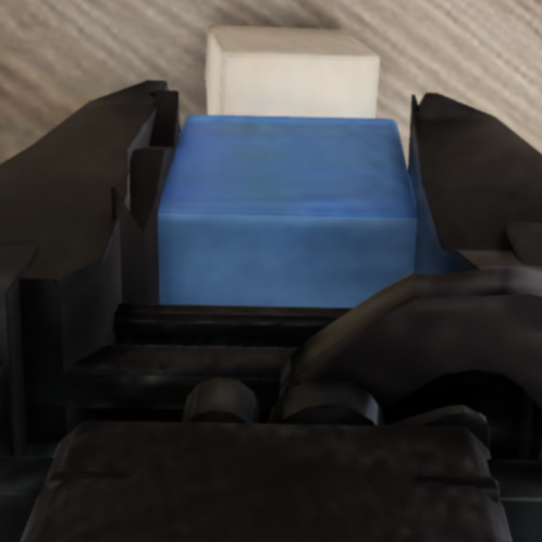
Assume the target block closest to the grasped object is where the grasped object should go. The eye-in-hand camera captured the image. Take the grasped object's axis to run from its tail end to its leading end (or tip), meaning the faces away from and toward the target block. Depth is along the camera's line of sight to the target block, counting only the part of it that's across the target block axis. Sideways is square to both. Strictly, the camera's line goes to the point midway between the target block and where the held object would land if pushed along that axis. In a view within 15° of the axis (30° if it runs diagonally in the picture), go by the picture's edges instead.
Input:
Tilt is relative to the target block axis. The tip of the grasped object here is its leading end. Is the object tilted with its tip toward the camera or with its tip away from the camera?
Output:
It's tilted 3° with its tip toward the camera.

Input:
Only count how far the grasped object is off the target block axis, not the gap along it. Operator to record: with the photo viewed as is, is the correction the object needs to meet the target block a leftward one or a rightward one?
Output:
Rightward

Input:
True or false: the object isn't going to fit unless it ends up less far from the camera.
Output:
False

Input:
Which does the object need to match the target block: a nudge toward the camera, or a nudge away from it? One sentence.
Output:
It needs a nudge away from the camera.

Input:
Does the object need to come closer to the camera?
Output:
No.

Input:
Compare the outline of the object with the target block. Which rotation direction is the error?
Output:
Counterclockwise

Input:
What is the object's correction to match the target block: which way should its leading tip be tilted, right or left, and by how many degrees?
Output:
Left, 13 degrees

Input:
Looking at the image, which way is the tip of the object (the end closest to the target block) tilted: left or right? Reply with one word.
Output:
right

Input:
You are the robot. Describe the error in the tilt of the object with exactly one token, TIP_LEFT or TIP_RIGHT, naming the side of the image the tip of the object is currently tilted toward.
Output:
TIP_RIGHT
